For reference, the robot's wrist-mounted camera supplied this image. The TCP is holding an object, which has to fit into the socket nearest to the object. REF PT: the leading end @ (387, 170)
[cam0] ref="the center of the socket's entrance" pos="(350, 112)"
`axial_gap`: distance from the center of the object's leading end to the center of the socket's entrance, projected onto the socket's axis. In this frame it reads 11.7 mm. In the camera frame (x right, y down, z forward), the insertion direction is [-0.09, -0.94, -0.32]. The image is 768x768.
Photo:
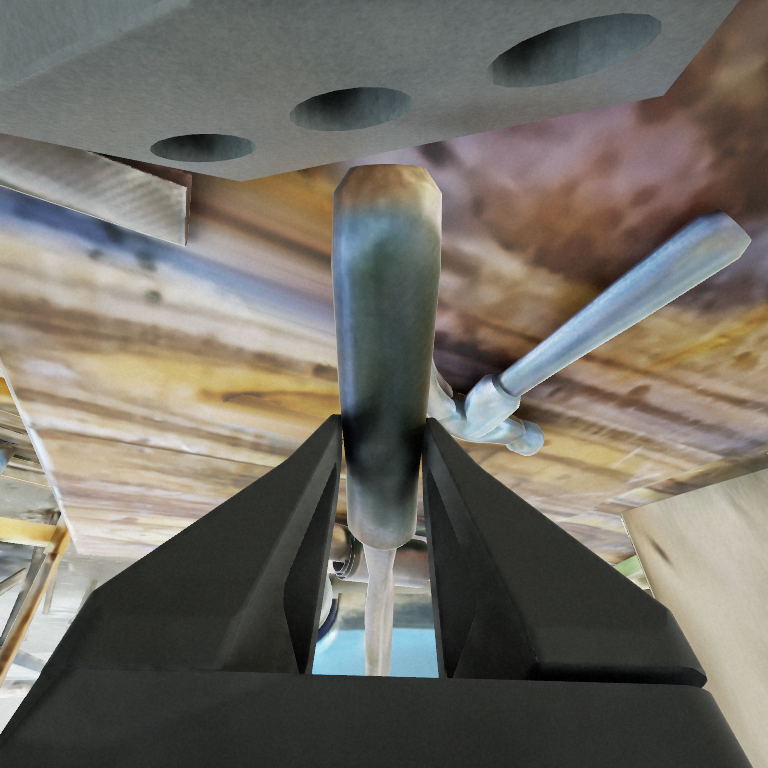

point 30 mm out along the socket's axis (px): (364, 253)
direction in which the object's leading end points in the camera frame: [0.01, -0.93, -0.37]
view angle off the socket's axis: 73°
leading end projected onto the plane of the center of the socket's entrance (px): (382, 112)
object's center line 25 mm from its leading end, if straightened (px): (395, 278)
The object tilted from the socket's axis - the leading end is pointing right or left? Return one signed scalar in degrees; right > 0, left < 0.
6
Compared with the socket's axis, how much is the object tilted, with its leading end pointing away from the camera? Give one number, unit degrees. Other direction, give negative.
-3
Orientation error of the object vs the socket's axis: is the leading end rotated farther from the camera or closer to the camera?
closer
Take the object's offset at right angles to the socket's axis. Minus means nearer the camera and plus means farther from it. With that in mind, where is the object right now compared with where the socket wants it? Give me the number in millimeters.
+2.2 mm
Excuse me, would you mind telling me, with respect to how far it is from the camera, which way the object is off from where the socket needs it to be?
Too far from the camera
